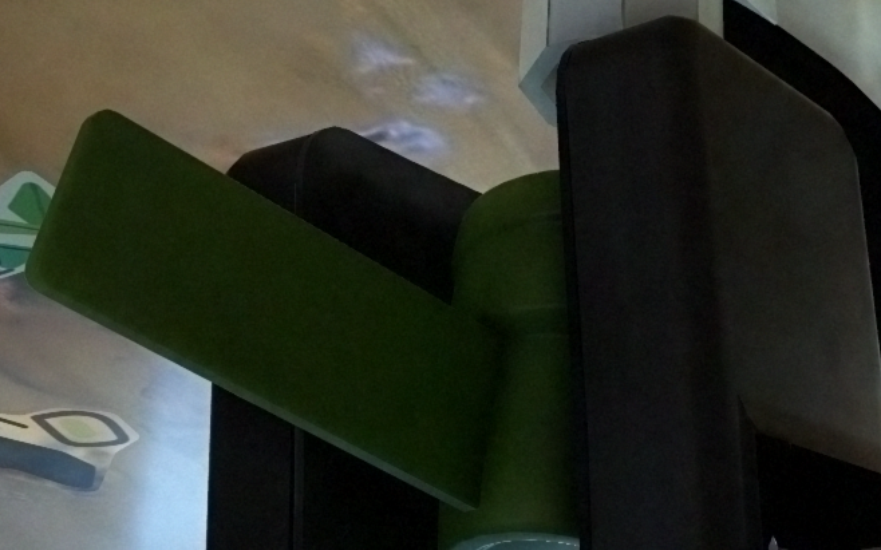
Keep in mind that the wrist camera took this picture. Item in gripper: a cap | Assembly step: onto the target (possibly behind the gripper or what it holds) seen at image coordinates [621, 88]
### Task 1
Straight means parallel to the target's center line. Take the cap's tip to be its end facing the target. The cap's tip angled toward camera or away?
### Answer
away

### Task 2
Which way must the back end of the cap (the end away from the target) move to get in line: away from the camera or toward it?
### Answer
Away from the camera

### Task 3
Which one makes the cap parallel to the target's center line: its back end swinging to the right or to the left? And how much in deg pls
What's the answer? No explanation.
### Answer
right, 9 degrees

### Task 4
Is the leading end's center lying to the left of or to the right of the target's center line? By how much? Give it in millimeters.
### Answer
left, 0.3 mm

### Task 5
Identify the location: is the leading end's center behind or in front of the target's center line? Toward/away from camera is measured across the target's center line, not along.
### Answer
behind

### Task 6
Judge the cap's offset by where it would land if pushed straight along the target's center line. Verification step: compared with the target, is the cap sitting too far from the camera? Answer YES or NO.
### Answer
YES
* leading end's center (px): [615, 249]
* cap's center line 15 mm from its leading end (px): [570, 489]
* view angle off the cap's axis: 60 degrees
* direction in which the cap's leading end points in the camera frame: [0.12, -0.78, 0.61]
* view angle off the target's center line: 57 degrees
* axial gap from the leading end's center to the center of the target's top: 10.8 mm
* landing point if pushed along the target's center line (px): [617, 94]
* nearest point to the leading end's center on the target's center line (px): [620, 243]
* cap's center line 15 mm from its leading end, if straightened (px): [612, 497]
